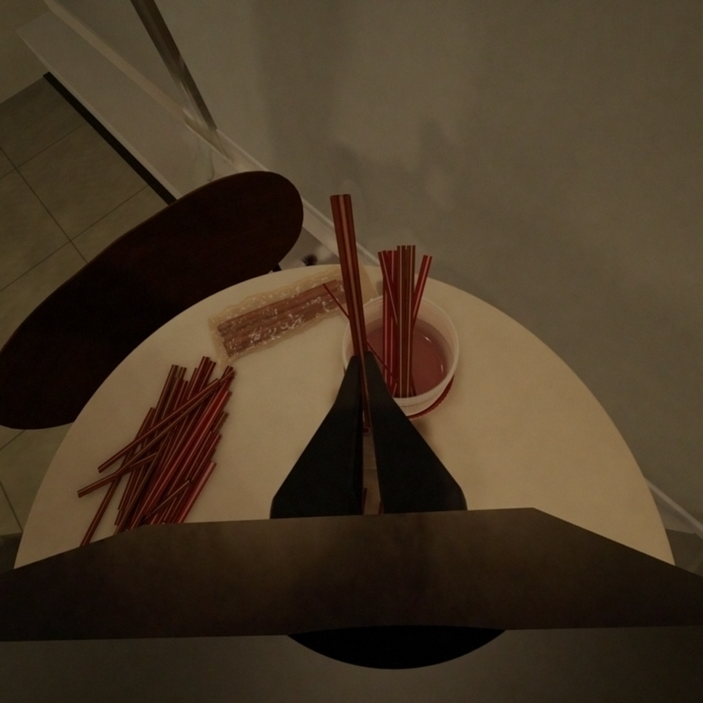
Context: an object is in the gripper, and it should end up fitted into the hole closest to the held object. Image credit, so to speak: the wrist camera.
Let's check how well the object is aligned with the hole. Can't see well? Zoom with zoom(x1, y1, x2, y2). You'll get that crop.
zoom(340, 390, 440, 490)
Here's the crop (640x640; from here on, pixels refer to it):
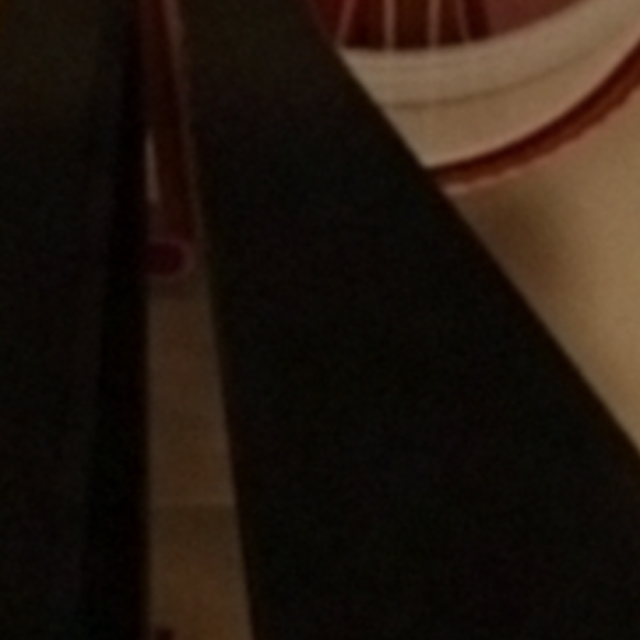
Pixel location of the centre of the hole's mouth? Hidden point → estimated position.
[144, 259]
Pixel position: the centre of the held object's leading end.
[198, 229]
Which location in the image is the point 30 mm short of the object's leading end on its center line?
[171, 26]
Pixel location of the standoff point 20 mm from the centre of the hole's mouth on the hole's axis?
[120, 160]
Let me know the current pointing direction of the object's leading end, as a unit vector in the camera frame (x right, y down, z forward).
[0.11, 0.68, 0.72]
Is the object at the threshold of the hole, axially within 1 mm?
No
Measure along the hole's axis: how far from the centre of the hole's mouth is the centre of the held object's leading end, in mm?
21.9 mm
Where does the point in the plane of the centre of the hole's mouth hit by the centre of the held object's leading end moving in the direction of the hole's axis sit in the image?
[219, 336]
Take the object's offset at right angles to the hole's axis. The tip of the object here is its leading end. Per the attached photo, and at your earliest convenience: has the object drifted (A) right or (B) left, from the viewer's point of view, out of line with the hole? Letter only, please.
A
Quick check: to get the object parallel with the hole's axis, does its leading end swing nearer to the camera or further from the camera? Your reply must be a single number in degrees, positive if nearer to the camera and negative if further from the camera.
-4
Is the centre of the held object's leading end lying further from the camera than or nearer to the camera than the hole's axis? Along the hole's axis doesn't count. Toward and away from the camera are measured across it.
Nearer
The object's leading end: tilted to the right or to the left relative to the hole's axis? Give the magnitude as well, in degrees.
Left, 2°
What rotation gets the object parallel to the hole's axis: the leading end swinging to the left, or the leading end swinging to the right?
Right
